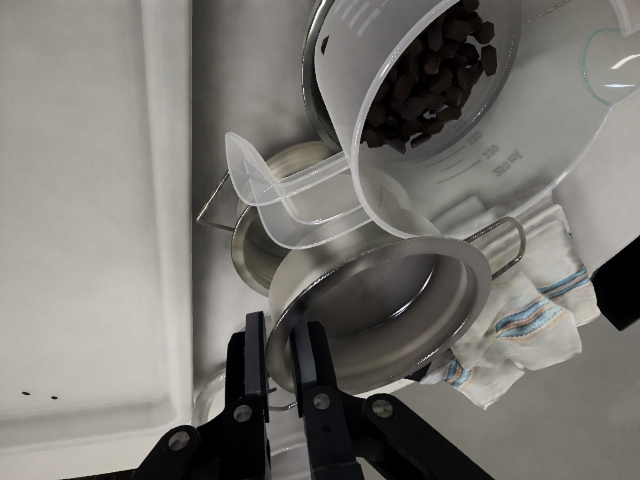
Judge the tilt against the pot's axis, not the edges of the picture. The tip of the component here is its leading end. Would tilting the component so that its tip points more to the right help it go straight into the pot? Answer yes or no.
yes
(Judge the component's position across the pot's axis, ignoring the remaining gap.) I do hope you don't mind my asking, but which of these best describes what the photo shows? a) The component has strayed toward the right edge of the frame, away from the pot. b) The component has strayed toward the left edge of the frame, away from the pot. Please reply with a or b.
a
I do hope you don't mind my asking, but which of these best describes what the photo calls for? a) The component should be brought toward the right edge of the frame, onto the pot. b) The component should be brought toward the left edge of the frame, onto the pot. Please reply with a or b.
b
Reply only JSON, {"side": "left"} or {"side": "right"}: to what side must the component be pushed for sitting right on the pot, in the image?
{"side": "left"}
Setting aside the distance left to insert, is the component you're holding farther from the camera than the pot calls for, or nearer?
Nearer
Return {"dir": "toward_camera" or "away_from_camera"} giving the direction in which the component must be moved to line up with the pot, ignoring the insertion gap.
{"dir": "away_from_camera"}
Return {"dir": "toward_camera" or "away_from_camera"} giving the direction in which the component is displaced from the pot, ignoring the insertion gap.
{"dir": "toward_camera"}
